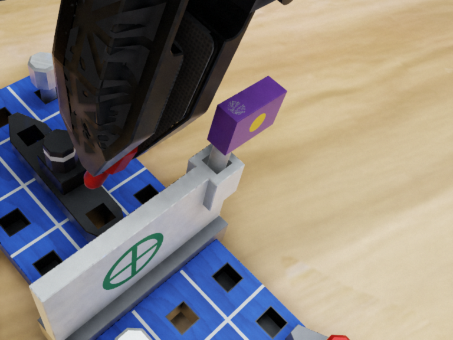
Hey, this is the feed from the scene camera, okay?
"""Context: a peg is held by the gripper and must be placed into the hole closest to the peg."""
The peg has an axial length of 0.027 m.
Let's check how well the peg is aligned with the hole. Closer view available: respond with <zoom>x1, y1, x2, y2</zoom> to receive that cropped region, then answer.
<zoom>40, 140, 140, 240</zoom>
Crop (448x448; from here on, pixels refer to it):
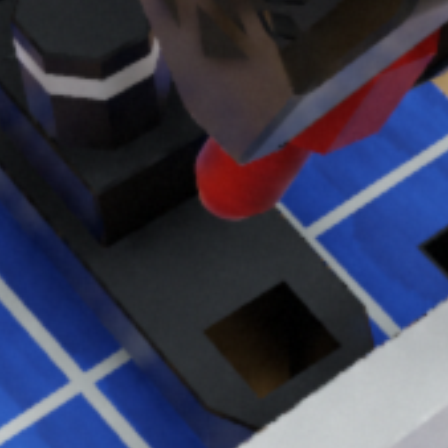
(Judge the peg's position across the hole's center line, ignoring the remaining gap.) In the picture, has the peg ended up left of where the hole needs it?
Yes
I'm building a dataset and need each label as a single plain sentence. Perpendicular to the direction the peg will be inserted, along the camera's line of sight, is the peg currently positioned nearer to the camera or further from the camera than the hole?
It is positioned further from the camera.
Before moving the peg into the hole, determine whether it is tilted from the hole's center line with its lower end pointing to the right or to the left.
left
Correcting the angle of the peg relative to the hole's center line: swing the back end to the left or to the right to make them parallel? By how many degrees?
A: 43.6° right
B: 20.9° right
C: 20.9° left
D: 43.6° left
C
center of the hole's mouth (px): (272, 338)
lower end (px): (226, 195)
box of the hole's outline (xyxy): [201, 279, 342, 400]
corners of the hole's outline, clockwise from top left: (201, 331), (283, 279), (342, 346), (260, 400)
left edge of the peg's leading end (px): (190, 192)
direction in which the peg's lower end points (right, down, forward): [-0.51, 0.51, 0.69]
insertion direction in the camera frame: [-0.16, 0.56, 0.81]
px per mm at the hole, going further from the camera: 11.1
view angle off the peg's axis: 35.5°
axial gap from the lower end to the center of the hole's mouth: 20.3 mm
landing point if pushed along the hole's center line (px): (239, 335)
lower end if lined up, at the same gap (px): (262, 200)
